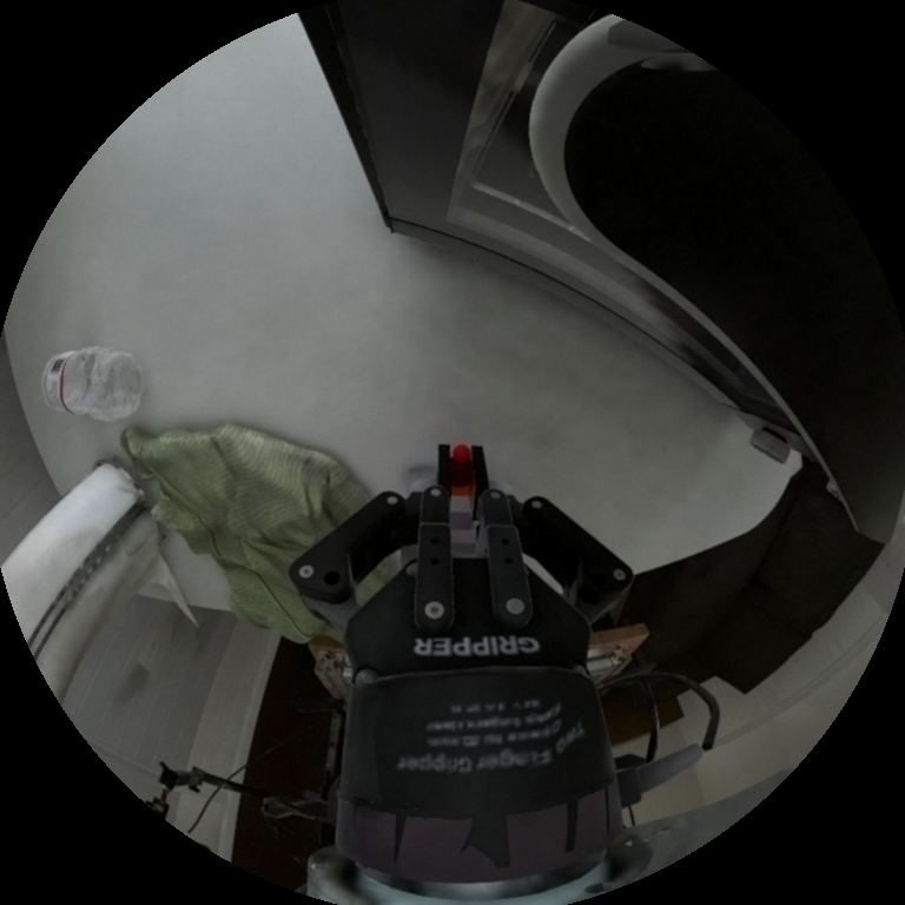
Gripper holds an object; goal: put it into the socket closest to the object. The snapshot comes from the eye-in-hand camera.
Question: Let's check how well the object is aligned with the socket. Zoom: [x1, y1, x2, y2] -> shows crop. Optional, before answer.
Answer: [390, 420, 520, 550]
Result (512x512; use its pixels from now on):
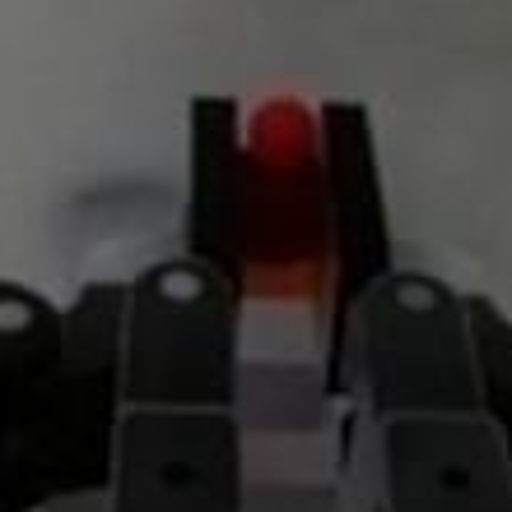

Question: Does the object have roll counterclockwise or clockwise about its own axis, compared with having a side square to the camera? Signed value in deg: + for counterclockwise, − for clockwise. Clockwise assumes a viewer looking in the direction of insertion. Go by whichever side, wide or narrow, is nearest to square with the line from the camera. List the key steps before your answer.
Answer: Across its leading end, its midline runs from (206, 271) to (327, 273)
Square to the camera, that would run from (206, 266) to (328, 279)
So it's rolled about 7° counterclockwise
=> 7

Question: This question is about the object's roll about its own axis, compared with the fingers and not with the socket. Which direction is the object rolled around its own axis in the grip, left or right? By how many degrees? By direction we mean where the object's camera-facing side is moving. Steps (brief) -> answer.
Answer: Across its leading end, its midline runs from (206, 271) to (327, 273)
Square in the fingers, that would run from (206, 270) to (327, 275)
So it's rolled about 2° right
=> 2 deg right

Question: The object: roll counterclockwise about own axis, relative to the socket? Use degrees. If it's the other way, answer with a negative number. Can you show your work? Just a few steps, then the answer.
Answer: Across its leading end, its midline runs from (206, 271) to (327, 273)
Matched to the socket, that would run from (206, 271) to (327, 274)
So it's rolled about 0°
=> 0

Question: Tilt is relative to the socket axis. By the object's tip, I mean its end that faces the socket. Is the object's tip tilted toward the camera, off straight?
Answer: No.

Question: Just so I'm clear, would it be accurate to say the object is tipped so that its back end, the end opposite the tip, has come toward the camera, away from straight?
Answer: Yes
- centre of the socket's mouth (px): (272, 396)
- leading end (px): (267, 272)
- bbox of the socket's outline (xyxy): [209, 360, 340, 433]
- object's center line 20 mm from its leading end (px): (278, 165)
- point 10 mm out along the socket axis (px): (278, 347)
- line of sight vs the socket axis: 50 deg
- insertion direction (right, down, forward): [-0.07, 0.88, 0.47]
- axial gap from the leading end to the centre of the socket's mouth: 23.7 mm
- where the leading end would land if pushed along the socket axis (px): (255, 393)
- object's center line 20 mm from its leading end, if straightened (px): (278, 156)
